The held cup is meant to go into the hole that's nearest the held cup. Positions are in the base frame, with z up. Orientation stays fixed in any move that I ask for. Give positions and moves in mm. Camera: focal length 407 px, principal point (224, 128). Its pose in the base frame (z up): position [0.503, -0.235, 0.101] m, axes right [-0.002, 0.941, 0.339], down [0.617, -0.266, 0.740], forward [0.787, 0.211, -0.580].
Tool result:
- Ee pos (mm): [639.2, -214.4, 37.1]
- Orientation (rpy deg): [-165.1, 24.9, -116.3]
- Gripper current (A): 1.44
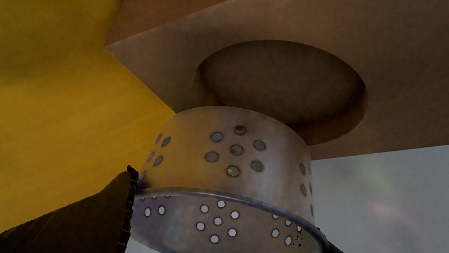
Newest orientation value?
[-165.1, 24.9, -116.3]
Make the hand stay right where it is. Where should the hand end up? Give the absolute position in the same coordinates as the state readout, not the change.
[639.2, -214.4, 37.1]
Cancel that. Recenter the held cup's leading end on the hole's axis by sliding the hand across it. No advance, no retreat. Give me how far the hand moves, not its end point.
[-12.3, 11.4, 8.1]
